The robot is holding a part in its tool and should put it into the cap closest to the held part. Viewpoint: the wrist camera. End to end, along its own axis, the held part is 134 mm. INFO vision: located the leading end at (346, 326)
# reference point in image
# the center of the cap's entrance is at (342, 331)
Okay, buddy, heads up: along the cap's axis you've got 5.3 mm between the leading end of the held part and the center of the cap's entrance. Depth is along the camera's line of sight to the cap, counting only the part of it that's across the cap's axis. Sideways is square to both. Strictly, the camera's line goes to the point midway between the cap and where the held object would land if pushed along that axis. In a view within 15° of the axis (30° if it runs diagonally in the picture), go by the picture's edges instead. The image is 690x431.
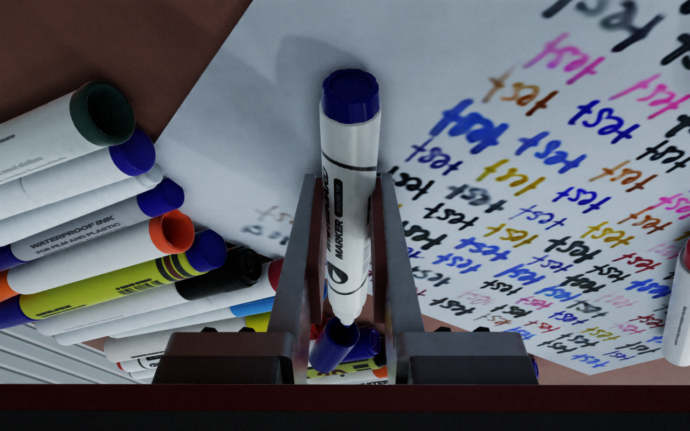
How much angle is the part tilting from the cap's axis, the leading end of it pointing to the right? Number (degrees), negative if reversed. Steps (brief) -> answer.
Leading end at (346, 326)
50 mm back along its center line: (347, 266)
If it were straight, that would be at (388, 269)
The difference has a component of 34.6 px to the left
At about 2.64 px/mm, that's 34.6 / 2.64 = 13.1 mm
Its back end leans asin(13.1 / 50) = 15° that way, so its leading end points to the right
Answer: 15
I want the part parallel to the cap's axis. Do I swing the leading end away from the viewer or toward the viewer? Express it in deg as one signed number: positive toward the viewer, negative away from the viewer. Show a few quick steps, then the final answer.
Leading end at (346, 326)
50 mm back along its center line: (347, 266)
If it were straight, that would be at (388, 269)
The difference has a component of 17.7 px toward the viewer
At about 2.06 px/mm, that's 17.7 / 2.06 = 8.6 mm
Its back end leans asin(8.6 / 50) = 10° that way, so its leading end points away from the viewer
Answer: 10
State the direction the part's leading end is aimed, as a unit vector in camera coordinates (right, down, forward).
[0.00, 0.62, 0.79]
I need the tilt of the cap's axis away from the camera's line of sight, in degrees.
31
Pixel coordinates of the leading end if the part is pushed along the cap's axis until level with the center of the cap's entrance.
(343, 331)
